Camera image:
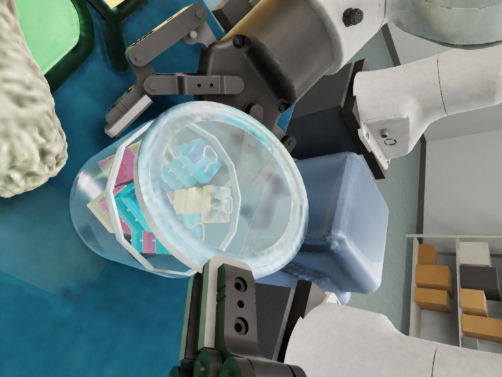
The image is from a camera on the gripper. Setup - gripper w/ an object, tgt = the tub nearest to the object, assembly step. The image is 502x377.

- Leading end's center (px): (229, 186)
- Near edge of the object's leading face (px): (138, 205)
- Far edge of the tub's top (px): (240, 188)
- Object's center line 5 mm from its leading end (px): (234, 182)
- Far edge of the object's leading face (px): (290, 173)
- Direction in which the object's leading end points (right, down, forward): [-0.54, 0.41, 0.73]
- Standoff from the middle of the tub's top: 3.1 cm
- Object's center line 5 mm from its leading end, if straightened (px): (236, 185)
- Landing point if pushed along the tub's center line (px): (194, 191)

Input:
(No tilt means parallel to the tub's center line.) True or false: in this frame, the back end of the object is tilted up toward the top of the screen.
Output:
True

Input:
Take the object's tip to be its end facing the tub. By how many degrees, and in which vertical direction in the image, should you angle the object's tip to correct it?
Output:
20° up

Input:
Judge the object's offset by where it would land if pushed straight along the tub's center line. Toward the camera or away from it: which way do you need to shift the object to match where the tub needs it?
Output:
Toward

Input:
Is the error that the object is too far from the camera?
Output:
Yes

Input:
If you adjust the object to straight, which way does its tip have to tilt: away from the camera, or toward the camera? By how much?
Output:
Toward the camera, 11 degrees
